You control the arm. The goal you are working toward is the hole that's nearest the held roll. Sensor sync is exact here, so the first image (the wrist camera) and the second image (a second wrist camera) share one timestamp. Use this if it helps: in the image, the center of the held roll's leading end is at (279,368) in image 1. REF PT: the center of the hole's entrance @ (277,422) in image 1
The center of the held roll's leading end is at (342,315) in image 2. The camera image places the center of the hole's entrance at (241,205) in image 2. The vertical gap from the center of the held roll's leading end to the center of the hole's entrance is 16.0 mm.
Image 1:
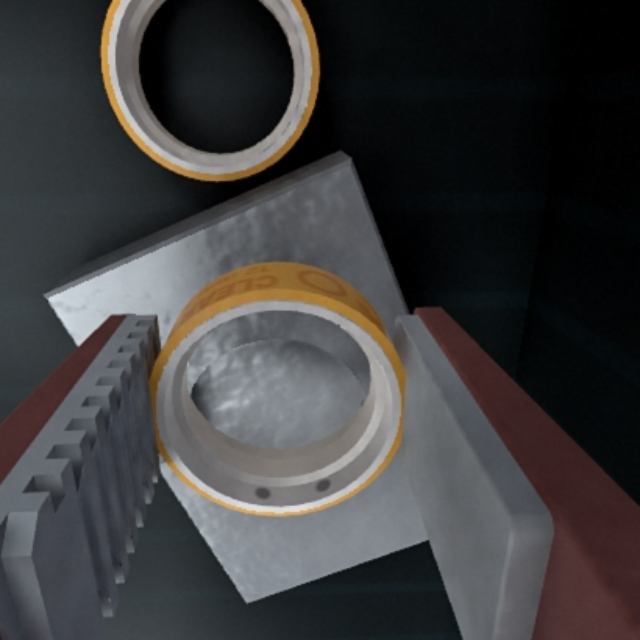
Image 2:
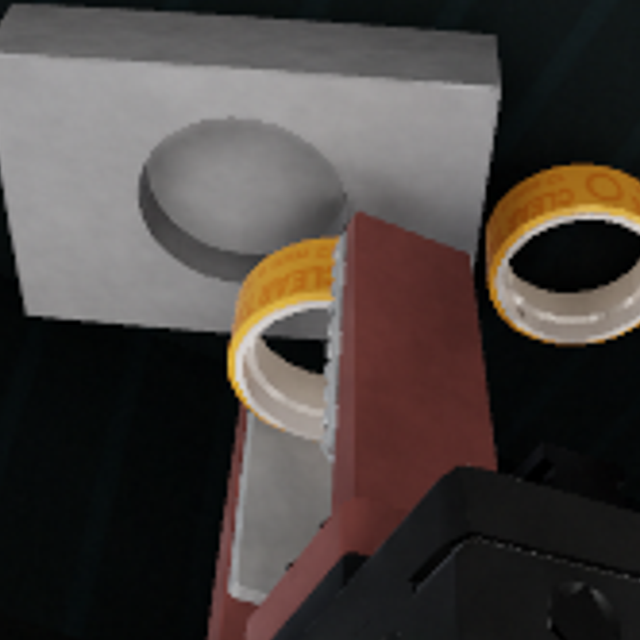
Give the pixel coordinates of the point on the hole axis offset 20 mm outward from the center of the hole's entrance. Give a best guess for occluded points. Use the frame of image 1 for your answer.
(277,490)

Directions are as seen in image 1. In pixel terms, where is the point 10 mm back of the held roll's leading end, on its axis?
(279,402)

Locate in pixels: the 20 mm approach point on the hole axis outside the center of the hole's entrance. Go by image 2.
(225,285)

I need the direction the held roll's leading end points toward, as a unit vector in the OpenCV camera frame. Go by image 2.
[-0.03, -0.58, 0.81]

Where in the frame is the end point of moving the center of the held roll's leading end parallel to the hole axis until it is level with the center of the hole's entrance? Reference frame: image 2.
(346,251)

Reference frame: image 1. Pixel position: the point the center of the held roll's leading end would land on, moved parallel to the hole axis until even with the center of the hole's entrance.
(279,327)

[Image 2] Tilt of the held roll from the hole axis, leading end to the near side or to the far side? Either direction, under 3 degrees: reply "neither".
neither

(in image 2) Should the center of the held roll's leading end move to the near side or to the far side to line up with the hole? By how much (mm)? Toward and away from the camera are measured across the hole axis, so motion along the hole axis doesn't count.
near side, 6.9 mm

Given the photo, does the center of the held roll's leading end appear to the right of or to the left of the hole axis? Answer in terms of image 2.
right

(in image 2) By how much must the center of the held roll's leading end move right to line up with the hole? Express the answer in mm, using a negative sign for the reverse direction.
-18.9

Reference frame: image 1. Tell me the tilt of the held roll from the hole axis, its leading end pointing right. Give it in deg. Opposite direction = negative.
0
